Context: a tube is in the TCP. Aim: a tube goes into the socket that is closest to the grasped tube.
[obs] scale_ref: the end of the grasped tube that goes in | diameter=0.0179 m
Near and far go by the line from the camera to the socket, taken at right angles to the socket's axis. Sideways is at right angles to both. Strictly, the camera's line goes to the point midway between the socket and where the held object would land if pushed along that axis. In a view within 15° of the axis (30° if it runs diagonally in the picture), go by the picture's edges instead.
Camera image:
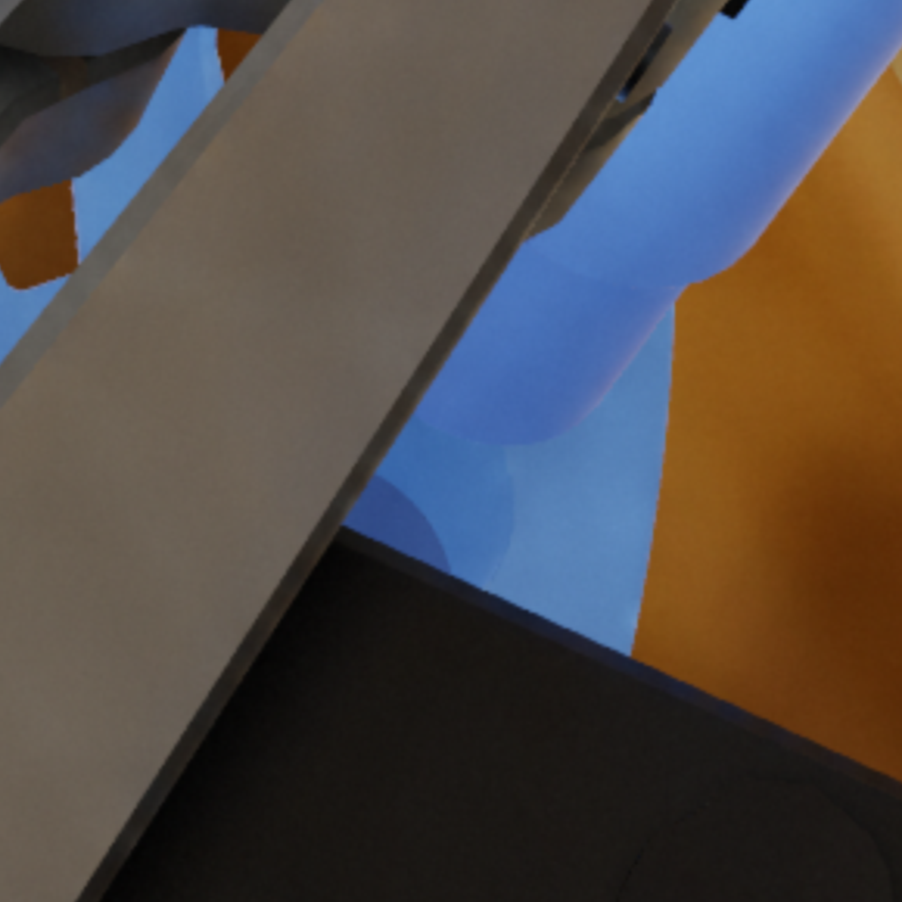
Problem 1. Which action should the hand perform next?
Swing the tube's upper end 3° left, pivoting on its lower end. Then slide it straight in.
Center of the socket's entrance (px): (375, 485)
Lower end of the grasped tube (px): (475, 318)
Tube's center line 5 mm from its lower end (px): (506, 272)
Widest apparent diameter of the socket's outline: 293 px
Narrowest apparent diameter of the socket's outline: 253 px
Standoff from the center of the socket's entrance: 18.5 mm
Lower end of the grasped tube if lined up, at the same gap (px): (467, 319)
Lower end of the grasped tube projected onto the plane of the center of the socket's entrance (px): (383, 483)
